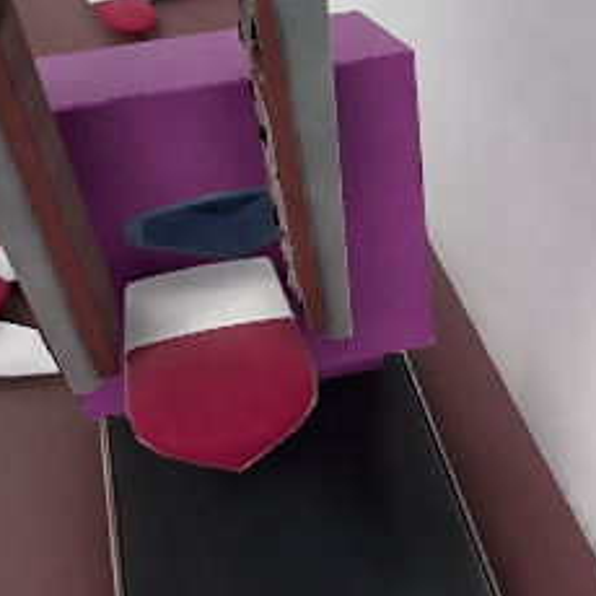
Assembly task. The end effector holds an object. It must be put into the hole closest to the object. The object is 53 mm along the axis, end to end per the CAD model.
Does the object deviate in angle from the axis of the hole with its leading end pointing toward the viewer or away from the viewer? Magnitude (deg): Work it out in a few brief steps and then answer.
Leading end at (200, 279)
50 mm back along its center line: (233, 443)
If it were straight, that would be at (240, 449)
The difference has a component of 6.8 px toward the viewer
At about 6.8 px/mm, that's 6.8 / 6.8 = 1.0 mm
Its rear end leans asin(1.0 / 50) = 1° that way, so its leading end points away from the viewer
So: 1 degree away

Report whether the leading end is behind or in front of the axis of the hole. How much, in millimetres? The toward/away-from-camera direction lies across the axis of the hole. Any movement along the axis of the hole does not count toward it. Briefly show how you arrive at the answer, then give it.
Leading end at (200, 279), hole at (231, 226)
Gap along the axis ≈ 3.0 mm
Pushed straight in, it lands at (199, 272)
Its miss has a component of 36.7 px away from the viewer
Scale that way ≈ 5.79 px/mm
Offset = 36.7 / 5.79 = 6.3 mm
So: 6.3 mm behind

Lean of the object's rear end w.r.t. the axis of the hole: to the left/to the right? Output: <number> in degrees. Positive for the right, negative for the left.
-1
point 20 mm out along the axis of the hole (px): (248, 276)
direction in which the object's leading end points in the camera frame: [-0.27, -0.57, 0.77]
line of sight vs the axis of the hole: 21 degrees
